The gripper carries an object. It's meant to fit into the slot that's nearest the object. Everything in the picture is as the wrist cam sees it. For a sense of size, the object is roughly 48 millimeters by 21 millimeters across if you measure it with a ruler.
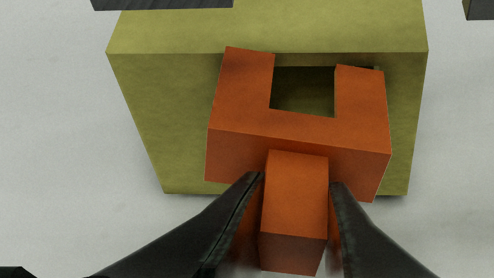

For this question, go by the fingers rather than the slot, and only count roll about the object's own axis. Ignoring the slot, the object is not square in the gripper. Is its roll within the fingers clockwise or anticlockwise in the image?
Clockwise
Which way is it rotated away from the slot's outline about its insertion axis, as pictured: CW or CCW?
CW
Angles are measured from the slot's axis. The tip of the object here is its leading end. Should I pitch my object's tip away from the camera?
No.
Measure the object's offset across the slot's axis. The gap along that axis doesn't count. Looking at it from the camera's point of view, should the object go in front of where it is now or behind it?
behind
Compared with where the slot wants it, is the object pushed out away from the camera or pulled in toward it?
Pulled in
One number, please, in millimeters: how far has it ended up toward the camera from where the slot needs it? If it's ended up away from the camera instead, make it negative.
+9.9 mm
